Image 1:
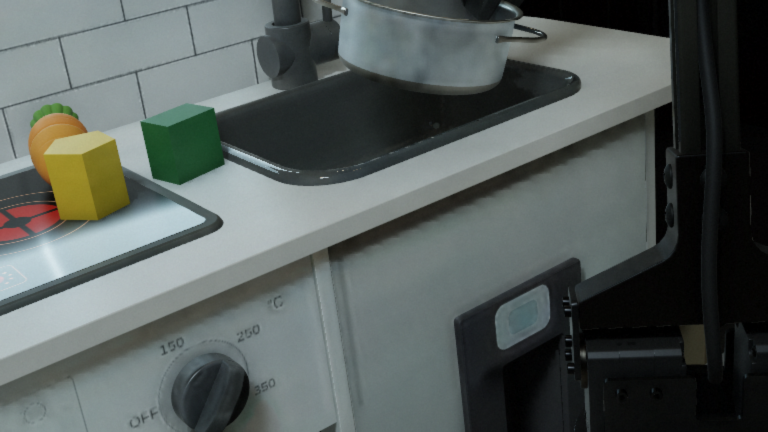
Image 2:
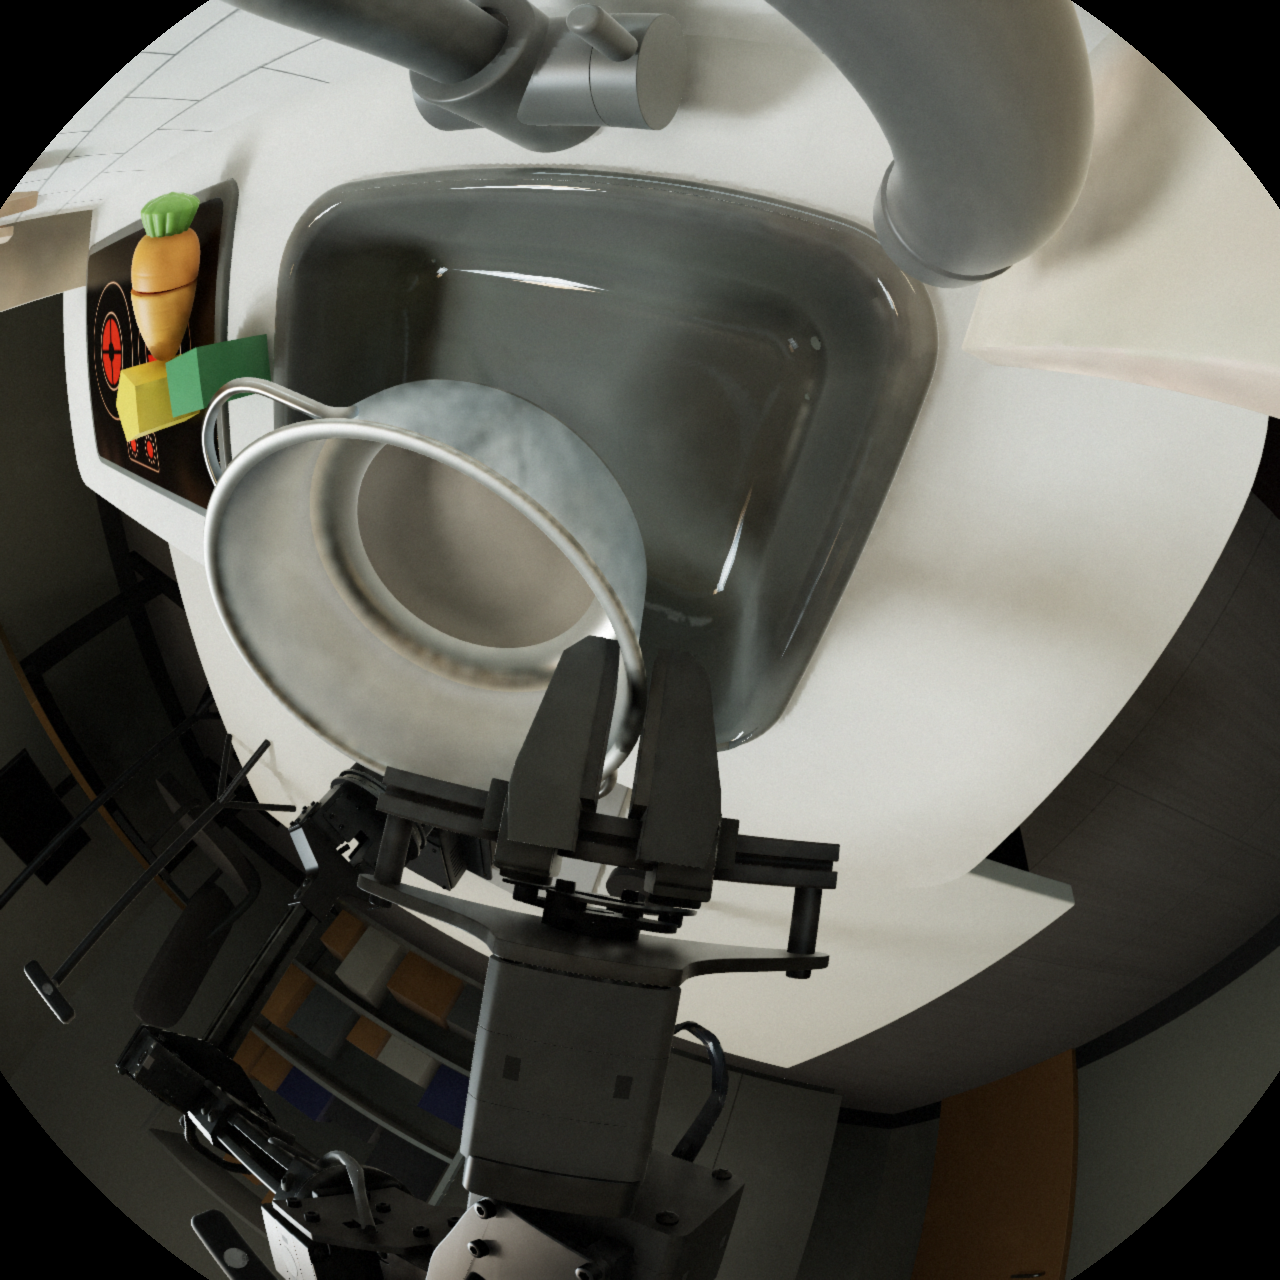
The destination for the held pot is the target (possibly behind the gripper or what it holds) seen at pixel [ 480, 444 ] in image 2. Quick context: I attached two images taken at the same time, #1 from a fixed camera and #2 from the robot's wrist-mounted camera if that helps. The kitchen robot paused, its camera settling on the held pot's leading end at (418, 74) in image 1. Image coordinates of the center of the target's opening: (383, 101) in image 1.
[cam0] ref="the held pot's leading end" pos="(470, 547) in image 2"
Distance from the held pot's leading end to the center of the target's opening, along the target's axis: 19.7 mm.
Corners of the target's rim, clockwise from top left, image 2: (292, 207), (931, 273), (732, 760), (290, 564)
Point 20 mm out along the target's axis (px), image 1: (379, 73)
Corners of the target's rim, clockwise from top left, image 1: (182, 125), (429, 45), (586, 77), (317, 180)

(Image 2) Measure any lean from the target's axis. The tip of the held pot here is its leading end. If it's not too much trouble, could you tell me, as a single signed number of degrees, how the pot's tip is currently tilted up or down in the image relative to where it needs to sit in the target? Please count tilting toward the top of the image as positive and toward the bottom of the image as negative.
+14°

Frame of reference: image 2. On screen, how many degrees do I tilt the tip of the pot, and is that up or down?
14°, down
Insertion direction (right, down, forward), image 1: [0.12, 0.91, 0.40]
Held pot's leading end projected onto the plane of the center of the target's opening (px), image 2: (504, 526)
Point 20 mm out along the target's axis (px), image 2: (442, 458)

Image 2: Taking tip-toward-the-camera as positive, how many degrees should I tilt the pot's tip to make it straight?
6 degrees

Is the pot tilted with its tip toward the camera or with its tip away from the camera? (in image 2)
It's tilted 6° with its tip away from the camera.
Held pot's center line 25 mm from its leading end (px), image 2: (436, 597)

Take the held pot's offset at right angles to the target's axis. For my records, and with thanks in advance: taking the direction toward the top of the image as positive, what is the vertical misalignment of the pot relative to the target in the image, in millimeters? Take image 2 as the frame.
-28.4 mm
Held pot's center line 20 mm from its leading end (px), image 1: (423, 45)
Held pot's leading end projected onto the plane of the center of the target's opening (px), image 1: (421, 102)
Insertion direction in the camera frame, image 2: [0.32, -0.49, 0.81]

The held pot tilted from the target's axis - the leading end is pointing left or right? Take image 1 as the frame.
Left

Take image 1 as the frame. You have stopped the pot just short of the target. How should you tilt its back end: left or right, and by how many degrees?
Left, 15°
